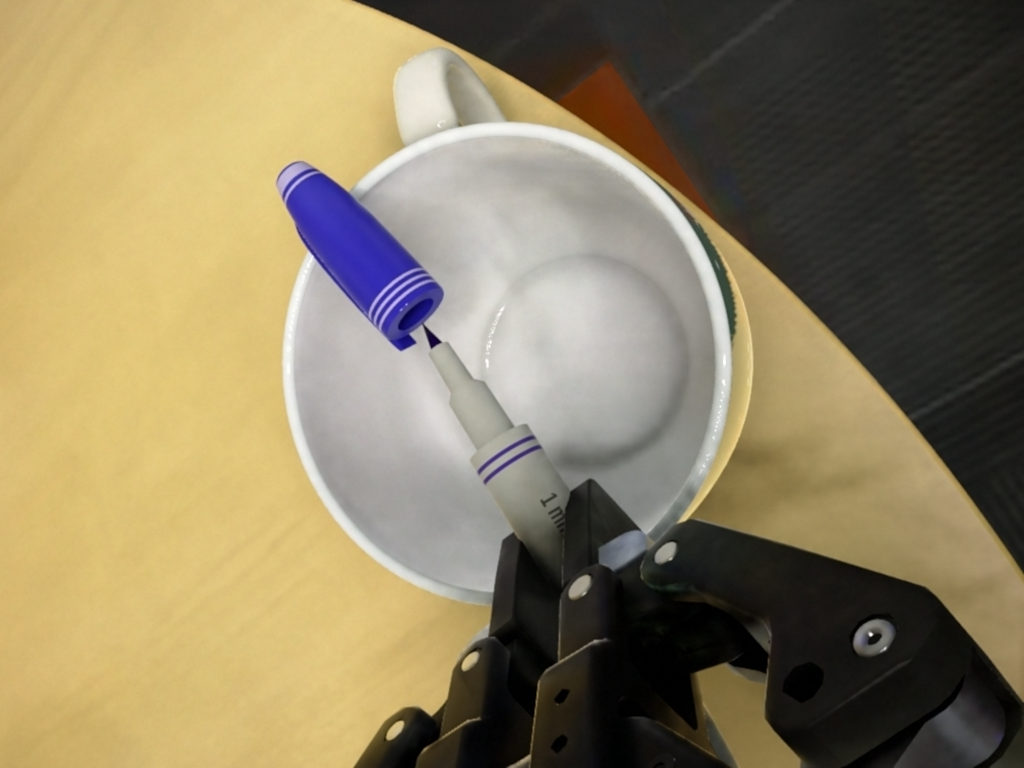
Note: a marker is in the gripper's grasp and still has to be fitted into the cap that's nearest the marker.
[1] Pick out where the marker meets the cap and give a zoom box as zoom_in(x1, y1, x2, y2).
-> zoom_in(340, 220, 500, 380)
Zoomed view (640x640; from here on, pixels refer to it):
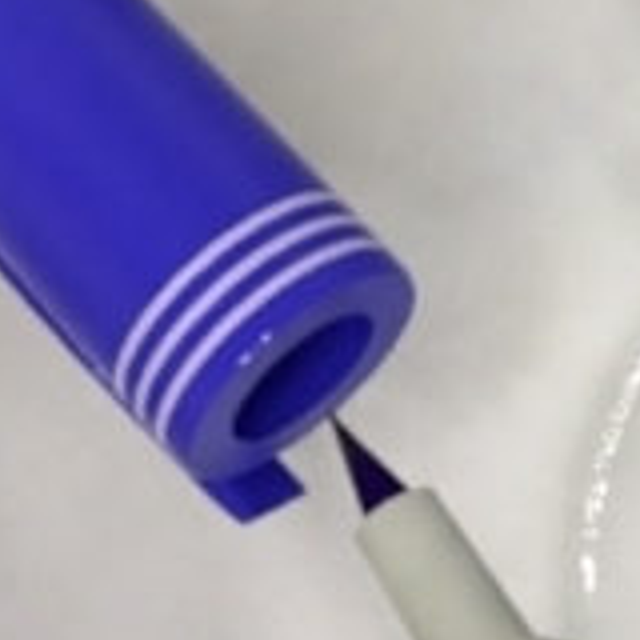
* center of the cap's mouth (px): (303, 377)
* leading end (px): (325, 407)
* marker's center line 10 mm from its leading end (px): (411, 541)
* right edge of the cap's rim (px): (371, 317)
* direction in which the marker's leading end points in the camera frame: [-0.54, -0.81, 0.22]
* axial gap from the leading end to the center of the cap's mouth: 3 mm
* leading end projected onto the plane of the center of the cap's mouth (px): (295, 373)
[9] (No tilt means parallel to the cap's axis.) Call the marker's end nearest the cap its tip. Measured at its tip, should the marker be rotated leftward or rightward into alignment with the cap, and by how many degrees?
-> Leftward, 9°
